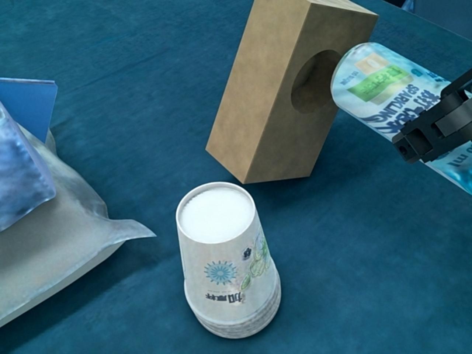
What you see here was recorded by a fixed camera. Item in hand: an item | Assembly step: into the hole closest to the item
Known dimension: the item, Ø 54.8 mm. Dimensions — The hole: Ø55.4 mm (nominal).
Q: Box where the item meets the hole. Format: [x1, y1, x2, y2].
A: [240, 0, 420, 180]
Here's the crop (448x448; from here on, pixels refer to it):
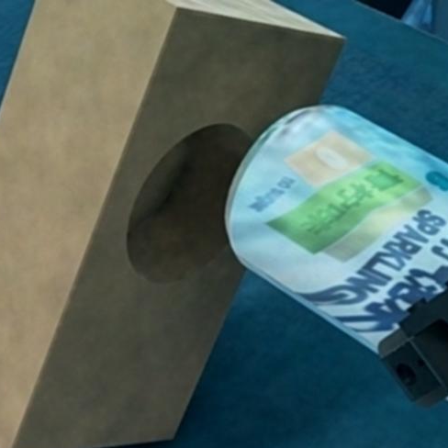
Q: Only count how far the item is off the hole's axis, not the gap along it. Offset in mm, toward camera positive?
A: -4.0 mm
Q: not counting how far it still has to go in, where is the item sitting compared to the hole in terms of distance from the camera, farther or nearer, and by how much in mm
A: farther, 4.0 mm
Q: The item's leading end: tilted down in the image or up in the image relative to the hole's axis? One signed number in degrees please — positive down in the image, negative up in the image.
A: 0
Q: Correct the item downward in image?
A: Yes
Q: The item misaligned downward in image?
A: No
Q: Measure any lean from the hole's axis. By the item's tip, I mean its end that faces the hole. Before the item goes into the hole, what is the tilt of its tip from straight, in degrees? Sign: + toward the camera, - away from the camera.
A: +2°
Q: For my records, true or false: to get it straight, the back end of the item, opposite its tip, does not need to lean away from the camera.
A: True
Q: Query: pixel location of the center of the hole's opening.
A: (193, 205)
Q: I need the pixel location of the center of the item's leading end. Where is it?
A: (281, 180)
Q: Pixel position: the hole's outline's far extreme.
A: (236, 230)
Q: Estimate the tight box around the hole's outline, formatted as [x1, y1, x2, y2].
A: [126, 123, 257, 283]
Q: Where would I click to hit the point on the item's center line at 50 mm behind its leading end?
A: (407, 256)
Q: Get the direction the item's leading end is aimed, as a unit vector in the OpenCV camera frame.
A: [-0.60, -0.54, 0.58]
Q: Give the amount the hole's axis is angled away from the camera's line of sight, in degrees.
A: 53°
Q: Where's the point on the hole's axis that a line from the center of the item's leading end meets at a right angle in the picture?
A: (237, 234)
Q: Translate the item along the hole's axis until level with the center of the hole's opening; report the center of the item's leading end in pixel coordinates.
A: (235, 153)
